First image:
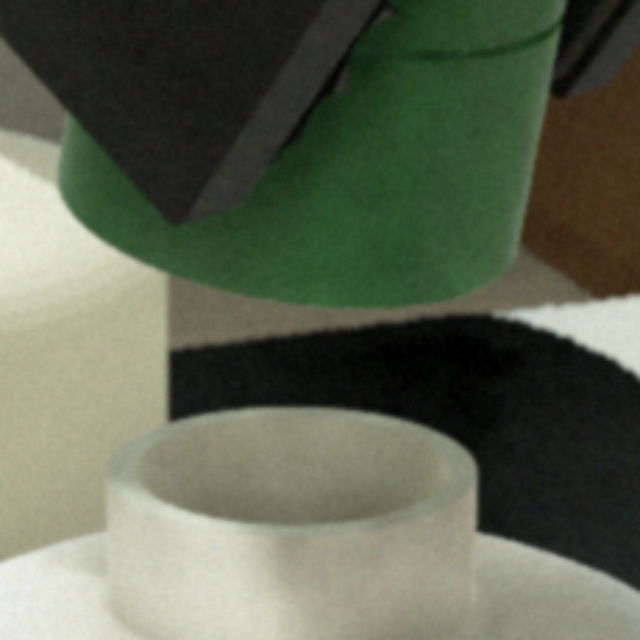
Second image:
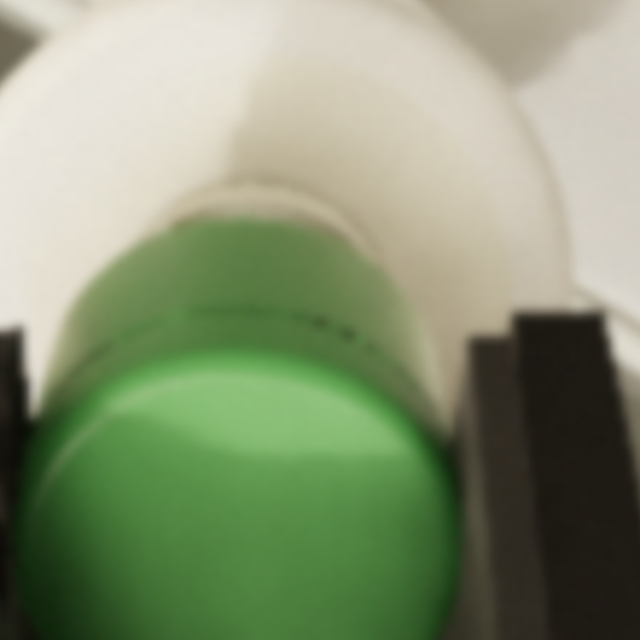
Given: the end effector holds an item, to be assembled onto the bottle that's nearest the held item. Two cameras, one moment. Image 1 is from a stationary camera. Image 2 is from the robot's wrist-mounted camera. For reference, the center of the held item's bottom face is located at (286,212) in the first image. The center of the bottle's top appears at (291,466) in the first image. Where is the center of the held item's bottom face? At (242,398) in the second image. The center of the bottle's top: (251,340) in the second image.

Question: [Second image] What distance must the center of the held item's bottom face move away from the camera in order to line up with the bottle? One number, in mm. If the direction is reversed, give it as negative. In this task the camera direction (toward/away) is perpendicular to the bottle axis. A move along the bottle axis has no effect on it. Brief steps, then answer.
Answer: The second image: leading end at (242,398), bottle at (251,340)
The first image: leading end at (286,212), bottle at (291,466)
Let g be the gap along the axis, d the offset away from the second image's camera, and s the offset to the right in the second image
s ≈ -0.4 mm
In the second image it looks 4.7 mm out along the axis: 0.26 g + 0.97 d = 4.7
In the first image it looks 17.4 mm out along the axis: 0.93 g - 0.23 d + 0.27 s = 17.4
Solving: g = 18.8 mm, d = -0.2 mm
Final answer: +0.2

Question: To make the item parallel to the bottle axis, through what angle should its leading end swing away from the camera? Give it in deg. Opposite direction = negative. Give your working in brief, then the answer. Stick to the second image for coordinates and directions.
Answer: If it were straight, the item would be seen about 17° from end-on
It's seen about 27° from end-on
Its rear end leans 27 - 17 = 10° away from the camera, so its leading end points toward the camera
Final answer: +10

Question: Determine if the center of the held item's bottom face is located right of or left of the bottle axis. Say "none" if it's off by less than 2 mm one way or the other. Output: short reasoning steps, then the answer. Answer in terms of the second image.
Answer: Leading end at (242,398), bottle at (251,340)
Gap along the axis ≈ 18.8 mm
Pushed straight on, it lands at (246,338)
Its miss has a component of 4.8 px left
Scale that way ≈ 10.95 px/mm
Offset = 4.8 / 10.95 = 0.4 mm
Final answer: none
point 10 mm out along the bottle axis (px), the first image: (291,332)
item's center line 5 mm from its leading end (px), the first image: (298,146)
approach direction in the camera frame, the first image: [0.00, 0.96, 0.27]
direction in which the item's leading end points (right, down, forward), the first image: [-0.15, 0.92, 0.36]
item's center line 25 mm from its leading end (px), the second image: (238,562)
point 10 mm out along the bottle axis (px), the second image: (249,370)
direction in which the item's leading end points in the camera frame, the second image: [0.03, -0.35, 0.93]
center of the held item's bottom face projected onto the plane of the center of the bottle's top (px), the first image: (285,467)

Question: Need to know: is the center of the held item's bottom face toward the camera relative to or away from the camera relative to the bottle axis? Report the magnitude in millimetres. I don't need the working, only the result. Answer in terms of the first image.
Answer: toward, 0.2 mm

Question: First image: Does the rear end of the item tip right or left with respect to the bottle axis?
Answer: right
